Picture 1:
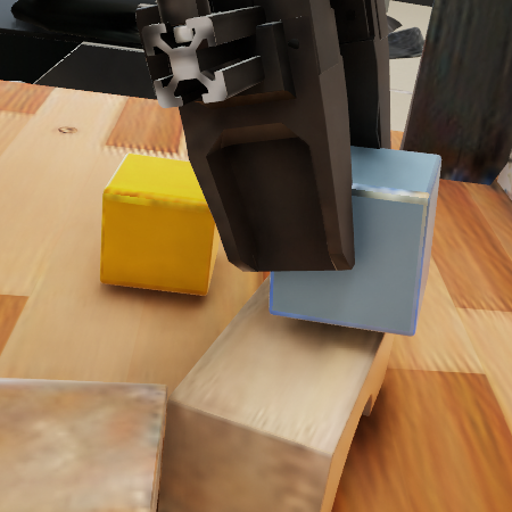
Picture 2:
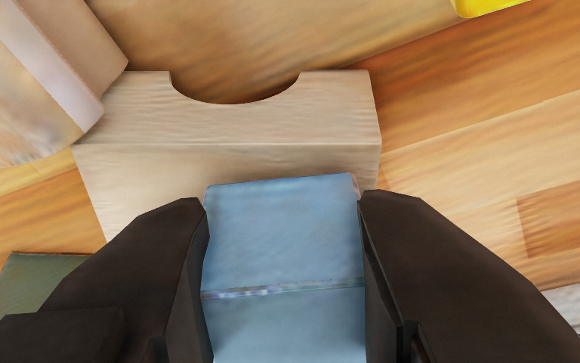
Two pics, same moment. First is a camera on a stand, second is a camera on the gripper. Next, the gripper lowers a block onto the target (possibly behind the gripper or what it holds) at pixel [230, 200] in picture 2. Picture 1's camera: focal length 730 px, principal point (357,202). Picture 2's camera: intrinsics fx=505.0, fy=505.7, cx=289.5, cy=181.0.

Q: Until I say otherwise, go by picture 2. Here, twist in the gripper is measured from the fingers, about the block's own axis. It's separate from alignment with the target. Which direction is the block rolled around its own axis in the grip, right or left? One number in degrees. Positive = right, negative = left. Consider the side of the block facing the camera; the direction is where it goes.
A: -1
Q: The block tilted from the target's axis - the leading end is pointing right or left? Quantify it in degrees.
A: 2° left
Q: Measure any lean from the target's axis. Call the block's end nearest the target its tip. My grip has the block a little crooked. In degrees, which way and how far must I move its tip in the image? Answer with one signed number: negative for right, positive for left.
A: -2°
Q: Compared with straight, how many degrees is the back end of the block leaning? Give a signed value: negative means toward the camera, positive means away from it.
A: -7°
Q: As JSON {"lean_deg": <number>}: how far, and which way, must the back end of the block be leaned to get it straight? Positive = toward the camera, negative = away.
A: {"lean_deg": -7}
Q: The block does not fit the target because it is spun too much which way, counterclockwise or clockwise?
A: counterclockwise
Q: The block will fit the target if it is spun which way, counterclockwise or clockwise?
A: clockwise
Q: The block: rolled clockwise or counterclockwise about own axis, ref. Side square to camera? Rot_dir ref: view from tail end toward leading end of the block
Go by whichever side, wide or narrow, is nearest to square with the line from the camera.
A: counterclockwise
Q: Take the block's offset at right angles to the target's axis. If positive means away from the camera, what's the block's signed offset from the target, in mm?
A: +4 mm
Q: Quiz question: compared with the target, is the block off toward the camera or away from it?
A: Away from it
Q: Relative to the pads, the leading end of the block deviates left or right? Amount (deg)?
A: 0°
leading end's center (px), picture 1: (353,295)
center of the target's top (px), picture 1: (307,330)
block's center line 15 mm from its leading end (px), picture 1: (358,230)
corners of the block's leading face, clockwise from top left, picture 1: (304,258), (428,276), (414,340), (266,317)
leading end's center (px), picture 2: (286,233)
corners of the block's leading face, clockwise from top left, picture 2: (204,183), (354,169), (357,276), (228,287)
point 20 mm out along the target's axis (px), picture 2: (219,276)
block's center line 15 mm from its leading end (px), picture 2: (288,285)
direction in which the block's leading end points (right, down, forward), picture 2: [-0.03, -0.57, 0.82]
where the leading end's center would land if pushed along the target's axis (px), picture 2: (287,220)
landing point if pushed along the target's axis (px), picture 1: (350,310)
